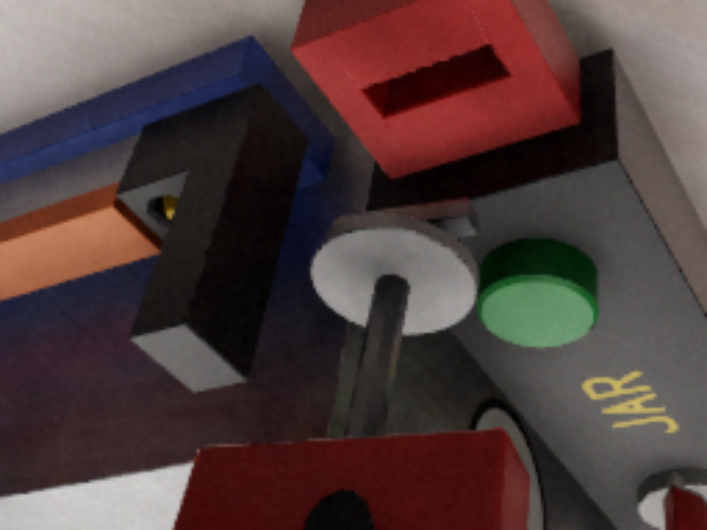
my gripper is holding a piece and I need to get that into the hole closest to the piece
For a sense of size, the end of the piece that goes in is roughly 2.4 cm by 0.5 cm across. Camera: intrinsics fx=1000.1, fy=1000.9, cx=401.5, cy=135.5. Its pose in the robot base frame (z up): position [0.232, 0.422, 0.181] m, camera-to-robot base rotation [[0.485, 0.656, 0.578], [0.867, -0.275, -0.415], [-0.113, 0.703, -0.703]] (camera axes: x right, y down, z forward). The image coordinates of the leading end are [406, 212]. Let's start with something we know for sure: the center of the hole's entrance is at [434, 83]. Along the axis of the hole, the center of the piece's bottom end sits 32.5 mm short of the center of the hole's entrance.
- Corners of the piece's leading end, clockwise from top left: [336, 212], [470, 193], [479, 212], [346, 230]
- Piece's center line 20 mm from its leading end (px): [387, 311]
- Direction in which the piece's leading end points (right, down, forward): [0.15, -0.68, 0.72]
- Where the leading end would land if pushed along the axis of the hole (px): [425, 80]
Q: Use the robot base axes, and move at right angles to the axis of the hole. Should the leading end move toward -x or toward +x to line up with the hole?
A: +x
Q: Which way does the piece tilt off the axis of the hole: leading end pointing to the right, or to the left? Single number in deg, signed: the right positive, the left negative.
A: 2
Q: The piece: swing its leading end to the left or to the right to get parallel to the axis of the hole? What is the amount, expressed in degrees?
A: 2 degrees left
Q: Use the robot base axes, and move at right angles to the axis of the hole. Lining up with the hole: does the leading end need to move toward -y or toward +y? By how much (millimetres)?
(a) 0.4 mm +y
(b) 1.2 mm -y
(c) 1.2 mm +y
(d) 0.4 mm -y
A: c
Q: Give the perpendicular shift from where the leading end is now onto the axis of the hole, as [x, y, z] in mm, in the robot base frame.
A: [1.1, 1.2, 0.0]
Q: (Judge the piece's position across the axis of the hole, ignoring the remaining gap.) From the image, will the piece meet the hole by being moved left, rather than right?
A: No
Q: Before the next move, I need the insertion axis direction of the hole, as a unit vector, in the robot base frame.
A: [0.00, 0.00, -1.00]
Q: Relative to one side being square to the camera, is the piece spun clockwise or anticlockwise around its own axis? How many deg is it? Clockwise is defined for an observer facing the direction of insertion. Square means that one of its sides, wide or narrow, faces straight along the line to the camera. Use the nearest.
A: 27 degrees anticlockwise
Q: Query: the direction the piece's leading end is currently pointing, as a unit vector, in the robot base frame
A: [0.04, 0.02, -1.00]
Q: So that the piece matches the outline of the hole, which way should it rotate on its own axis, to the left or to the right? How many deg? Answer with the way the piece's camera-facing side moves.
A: 9 degrees left
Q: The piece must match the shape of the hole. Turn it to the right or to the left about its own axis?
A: Left
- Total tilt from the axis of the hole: 2 degrees
